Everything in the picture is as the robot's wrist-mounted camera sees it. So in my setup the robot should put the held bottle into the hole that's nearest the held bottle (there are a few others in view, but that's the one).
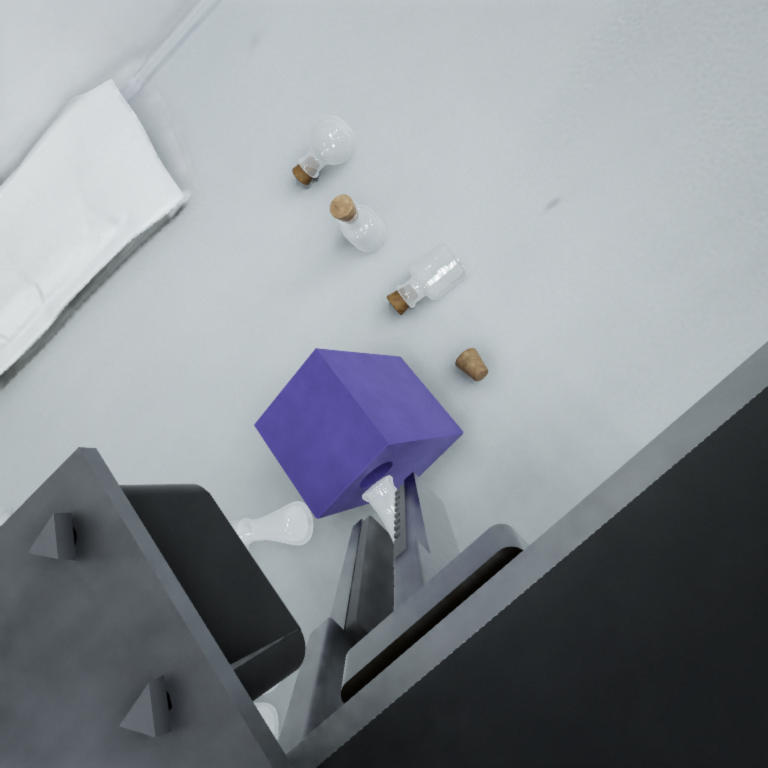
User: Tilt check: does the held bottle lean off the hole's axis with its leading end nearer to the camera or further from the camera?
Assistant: nearer

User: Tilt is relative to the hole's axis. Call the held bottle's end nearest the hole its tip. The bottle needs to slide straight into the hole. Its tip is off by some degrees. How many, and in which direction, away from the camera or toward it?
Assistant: 7 degrees, toward the camera.

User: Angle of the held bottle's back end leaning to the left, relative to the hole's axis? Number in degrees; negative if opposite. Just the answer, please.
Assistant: 0

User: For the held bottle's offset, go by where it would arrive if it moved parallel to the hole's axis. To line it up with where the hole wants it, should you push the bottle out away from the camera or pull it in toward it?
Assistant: Push out

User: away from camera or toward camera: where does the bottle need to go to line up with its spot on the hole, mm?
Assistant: away from camera, 3.4 mm
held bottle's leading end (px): x=375, y=485
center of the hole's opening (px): x=376, y=474
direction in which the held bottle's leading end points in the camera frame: [-0.60, -0.76, 0.26]
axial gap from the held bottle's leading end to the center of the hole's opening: 0.0032 m
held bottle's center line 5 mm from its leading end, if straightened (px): x=385, y=499
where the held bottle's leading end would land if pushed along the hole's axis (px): x=369, y=476
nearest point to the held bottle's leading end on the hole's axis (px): x=382, y=483
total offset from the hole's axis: 0.0039 m
